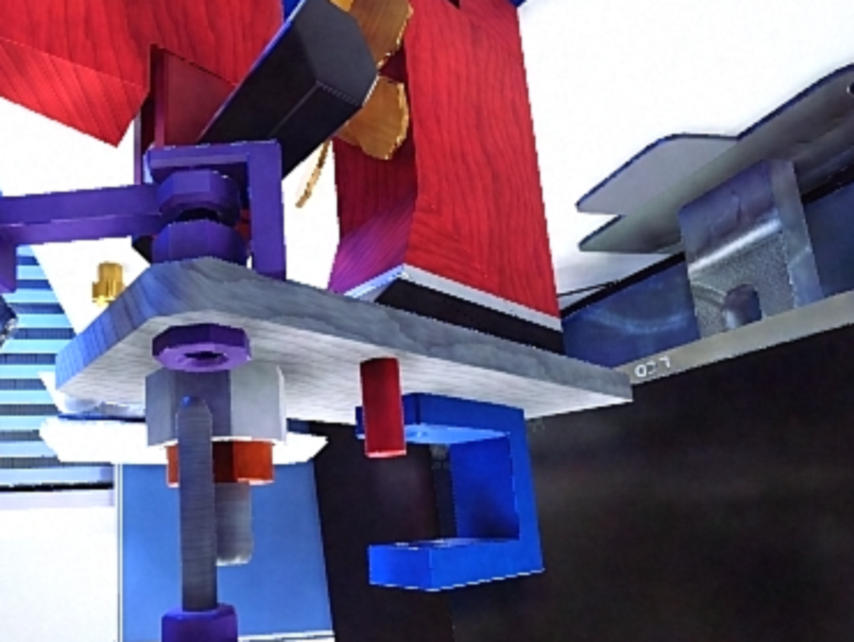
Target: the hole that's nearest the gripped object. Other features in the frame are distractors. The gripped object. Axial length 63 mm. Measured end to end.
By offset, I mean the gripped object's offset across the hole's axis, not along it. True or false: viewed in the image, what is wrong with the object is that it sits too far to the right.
False

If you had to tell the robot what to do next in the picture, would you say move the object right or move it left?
I'd say move it right.

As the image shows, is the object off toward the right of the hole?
No

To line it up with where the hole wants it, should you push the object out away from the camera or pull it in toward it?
Pull in

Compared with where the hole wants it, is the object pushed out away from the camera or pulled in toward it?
Pushed out

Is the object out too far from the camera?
Yes
